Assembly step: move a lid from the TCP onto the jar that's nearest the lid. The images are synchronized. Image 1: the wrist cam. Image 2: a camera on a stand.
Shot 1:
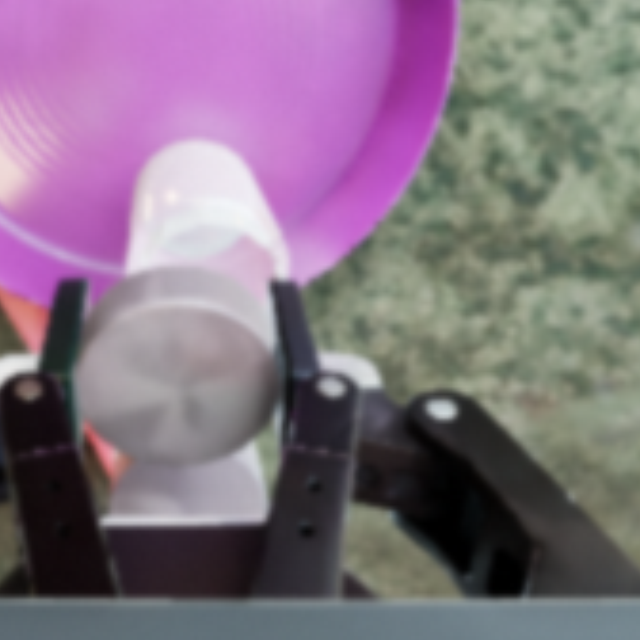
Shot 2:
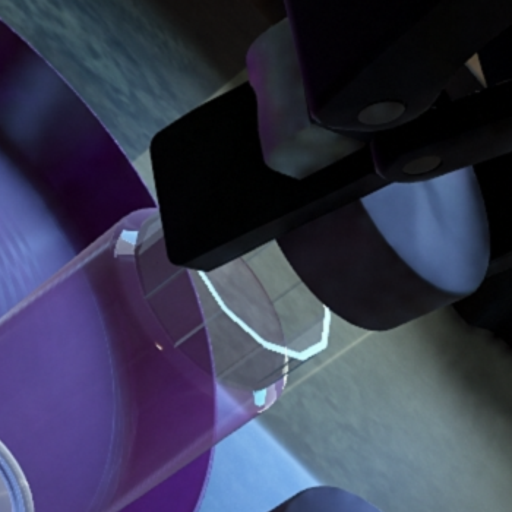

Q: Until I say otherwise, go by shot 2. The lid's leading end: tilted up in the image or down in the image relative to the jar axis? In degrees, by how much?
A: Up, 9°
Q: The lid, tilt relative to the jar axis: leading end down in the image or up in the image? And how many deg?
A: Up, 9°
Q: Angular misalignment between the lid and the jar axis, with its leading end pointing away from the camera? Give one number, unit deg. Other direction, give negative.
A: 6
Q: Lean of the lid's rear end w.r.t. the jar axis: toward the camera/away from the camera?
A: Toward
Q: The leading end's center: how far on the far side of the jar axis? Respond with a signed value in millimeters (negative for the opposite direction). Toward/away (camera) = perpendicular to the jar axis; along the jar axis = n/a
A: -10.0
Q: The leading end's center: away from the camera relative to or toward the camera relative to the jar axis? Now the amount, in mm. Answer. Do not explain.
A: Toward, 10.0 mm
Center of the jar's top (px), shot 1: (211, 291)
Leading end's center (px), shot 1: (177, 348)
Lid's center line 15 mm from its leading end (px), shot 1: (178, 390)
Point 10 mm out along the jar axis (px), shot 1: (214, 305)
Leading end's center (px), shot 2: (338, 204)
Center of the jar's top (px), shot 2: (258, 267)
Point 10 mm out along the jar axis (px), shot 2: (300, 235)
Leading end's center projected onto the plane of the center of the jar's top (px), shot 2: (234, 282)
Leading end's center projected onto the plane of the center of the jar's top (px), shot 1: (175, 309)
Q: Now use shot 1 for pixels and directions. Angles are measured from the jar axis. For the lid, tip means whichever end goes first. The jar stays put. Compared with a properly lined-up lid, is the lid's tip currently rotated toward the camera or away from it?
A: The tip is rotated 11° toward the camera.
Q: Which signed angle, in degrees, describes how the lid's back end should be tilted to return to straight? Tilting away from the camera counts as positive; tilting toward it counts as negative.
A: -11°
